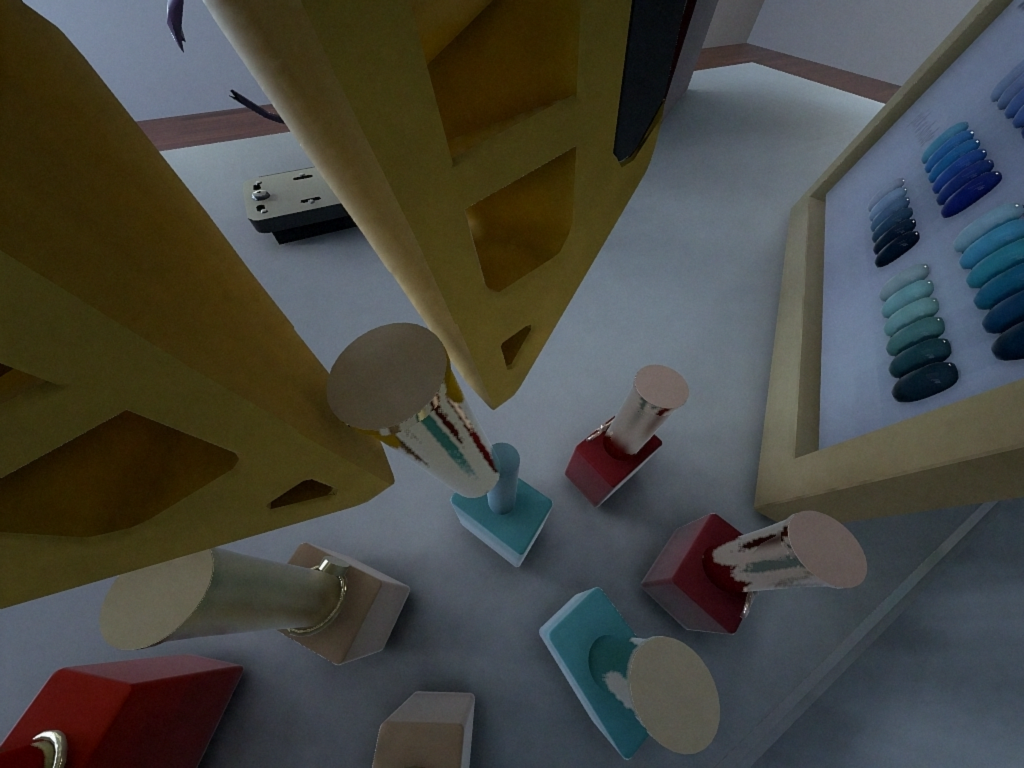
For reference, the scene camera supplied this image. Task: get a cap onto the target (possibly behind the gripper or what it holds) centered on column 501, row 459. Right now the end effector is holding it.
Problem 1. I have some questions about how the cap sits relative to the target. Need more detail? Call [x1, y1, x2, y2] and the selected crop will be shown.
[390, 350, 580, 540]
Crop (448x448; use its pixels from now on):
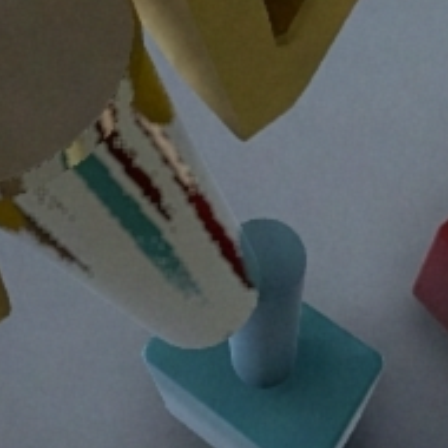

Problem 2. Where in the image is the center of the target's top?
[262, 258]

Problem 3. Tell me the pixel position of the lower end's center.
[198, 283]

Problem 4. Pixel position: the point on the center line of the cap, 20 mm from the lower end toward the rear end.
[139, 216]

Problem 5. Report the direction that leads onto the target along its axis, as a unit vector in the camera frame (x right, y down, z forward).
[-0.02, 0.56, 0.83]

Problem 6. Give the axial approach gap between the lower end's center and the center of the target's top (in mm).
3.1

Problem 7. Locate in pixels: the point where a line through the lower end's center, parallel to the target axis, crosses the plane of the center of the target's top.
[201, 294]

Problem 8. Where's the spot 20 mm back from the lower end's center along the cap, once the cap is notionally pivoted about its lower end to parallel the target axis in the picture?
[180, 195]

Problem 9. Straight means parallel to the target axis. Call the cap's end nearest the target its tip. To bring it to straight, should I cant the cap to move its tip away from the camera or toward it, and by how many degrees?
Tip toward the camera, 4°

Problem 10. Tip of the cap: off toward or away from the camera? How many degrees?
Away, 4°

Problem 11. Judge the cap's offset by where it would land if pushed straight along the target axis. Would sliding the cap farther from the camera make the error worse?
No

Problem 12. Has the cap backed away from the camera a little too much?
No

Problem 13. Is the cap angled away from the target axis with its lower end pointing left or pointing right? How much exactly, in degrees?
10° right

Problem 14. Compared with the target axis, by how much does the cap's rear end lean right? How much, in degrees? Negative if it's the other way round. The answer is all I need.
-10
